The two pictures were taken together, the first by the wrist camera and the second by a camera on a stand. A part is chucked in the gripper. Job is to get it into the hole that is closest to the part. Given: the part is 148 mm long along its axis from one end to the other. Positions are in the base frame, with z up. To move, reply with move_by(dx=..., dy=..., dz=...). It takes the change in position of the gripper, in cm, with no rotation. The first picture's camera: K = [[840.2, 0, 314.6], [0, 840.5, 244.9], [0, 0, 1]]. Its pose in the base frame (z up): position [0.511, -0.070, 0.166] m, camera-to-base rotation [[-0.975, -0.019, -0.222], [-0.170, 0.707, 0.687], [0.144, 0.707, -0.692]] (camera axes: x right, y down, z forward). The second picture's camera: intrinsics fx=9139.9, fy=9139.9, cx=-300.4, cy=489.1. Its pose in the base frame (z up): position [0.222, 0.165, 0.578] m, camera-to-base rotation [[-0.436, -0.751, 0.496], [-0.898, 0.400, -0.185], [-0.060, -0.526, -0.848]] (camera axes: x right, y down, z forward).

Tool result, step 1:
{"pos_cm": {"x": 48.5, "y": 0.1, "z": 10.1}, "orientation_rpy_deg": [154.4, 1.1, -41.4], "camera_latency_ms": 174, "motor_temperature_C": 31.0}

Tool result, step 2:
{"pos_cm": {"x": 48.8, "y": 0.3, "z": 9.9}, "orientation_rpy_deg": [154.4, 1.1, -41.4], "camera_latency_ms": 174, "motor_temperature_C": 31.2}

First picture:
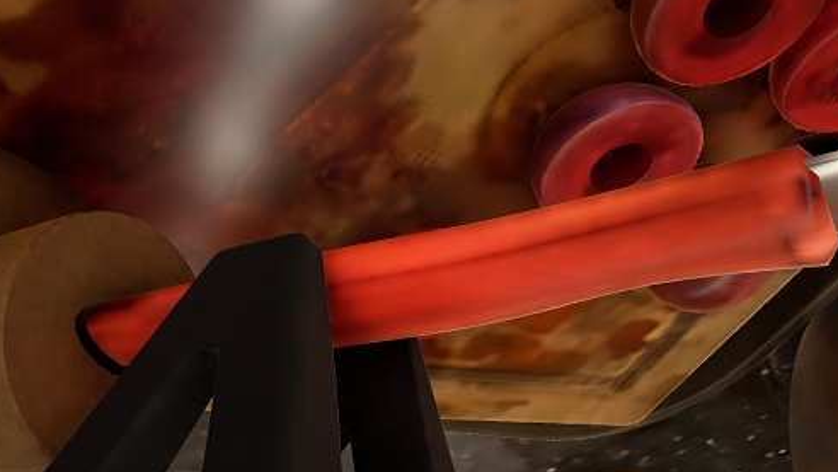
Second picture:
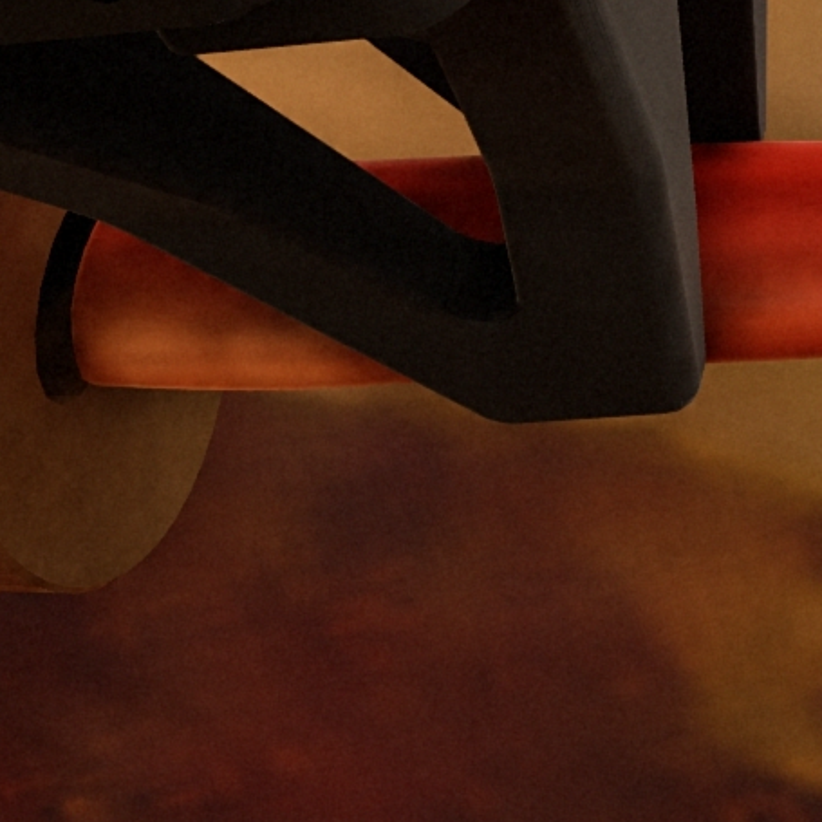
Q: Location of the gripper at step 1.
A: {"x": 48.5, "y": 0.1, "z": 10.1}
